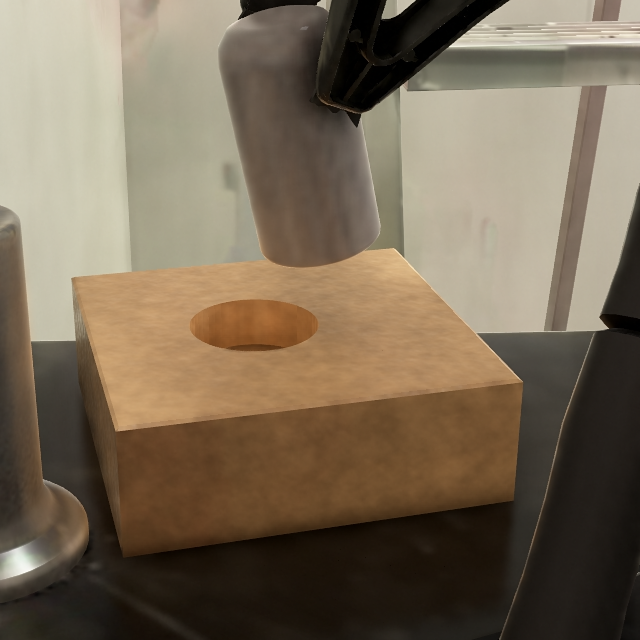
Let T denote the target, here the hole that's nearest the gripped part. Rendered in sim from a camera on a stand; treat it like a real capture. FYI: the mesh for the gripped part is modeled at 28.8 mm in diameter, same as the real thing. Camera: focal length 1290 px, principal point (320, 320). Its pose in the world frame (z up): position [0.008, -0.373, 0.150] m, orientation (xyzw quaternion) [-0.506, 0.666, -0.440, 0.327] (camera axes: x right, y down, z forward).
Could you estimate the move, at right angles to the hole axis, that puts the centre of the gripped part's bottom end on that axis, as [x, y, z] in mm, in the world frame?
[-7.2, 18.2, 0.0]

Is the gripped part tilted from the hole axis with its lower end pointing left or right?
Right

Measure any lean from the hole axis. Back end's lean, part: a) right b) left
b

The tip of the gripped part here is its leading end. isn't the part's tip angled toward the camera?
no

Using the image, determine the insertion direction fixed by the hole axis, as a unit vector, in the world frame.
[0.00, 0.00, -1.00]

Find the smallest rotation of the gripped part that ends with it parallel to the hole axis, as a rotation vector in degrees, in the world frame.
[12, 1, 0]

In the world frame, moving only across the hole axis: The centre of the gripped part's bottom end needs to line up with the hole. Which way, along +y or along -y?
+y

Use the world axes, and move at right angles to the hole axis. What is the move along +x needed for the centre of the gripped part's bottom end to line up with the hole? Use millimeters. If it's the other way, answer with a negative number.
-7

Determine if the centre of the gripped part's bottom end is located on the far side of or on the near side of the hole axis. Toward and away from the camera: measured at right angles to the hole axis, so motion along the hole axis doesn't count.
Far side

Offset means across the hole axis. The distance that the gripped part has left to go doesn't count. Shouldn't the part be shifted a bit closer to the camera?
Yes
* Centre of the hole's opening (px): (254, 324)
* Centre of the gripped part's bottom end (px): (321, 242)
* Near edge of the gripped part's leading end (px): (323, 268)
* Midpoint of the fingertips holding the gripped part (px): (300, 60)
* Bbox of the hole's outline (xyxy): [189, 299, 318, 351]
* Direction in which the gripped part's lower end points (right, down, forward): [0.18, 0.87, 0.46]
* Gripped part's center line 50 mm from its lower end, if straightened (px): (324, 29)
